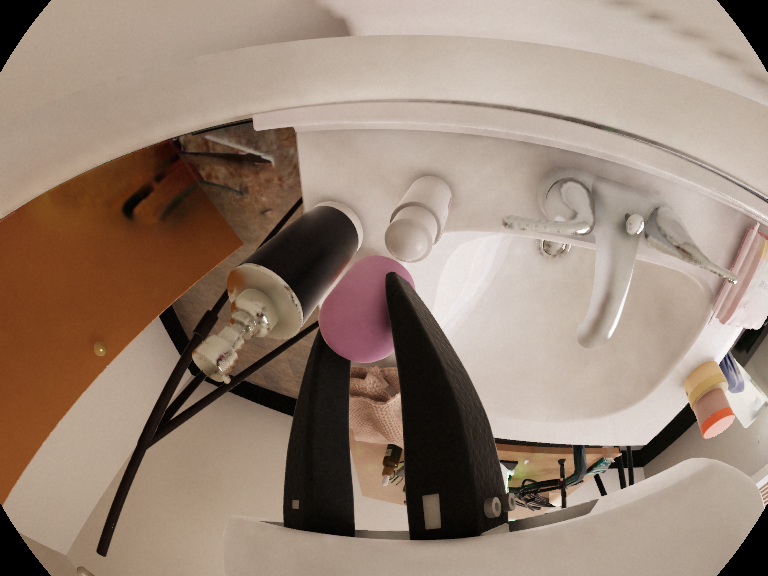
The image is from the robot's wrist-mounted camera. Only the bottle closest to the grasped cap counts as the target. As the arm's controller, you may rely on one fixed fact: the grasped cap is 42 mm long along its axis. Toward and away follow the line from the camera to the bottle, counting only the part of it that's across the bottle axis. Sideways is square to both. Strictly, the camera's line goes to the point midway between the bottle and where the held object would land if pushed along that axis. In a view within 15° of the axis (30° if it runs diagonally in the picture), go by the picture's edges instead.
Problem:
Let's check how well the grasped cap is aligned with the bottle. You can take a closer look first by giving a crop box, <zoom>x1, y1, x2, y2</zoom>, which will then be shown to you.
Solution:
<zoom>310, 220, 440, 350</zoom>
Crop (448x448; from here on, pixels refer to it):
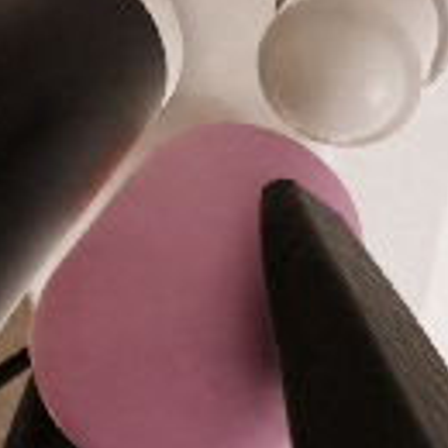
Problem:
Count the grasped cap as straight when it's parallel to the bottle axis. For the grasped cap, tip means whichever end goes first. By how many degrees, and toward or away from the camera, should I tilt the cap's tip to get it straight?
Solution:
5.5 degrees, toward the camera.
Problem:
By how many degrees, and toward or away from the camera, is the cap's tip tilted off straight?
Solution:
5.5 degrees, away from the camera.
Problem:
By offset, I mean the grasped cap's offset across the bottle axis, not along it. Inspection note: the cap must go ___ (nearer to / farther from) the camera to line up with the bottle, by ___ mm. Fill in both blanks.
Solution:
Nearer to, 7.2 mm
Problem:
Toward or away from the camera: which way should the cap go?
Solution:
Toward the camera
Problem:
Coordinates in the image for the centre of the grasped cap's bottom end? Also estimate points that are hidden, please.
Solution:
[240, 236]
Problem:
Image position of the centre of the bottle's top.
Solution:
[324, 101]
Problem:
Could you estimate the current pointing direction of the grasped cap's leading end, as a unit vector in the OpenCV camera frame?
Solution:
[0.25, -0.47, 0.84]
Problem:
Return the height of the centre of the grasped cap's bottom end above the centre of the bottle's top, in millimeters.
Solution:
34.0 mm
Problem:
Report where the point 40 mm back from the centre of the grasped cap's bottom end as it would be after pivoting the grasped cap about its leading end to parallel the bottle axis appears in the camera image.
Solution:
[145, 422]
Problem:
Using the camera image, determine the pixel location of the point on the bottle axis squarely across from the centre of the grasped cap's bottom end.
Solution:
[272, 208]
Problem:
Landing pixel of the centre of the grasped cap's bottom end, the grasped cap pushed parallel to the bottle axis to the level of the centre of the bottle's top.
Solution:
[296, 127]
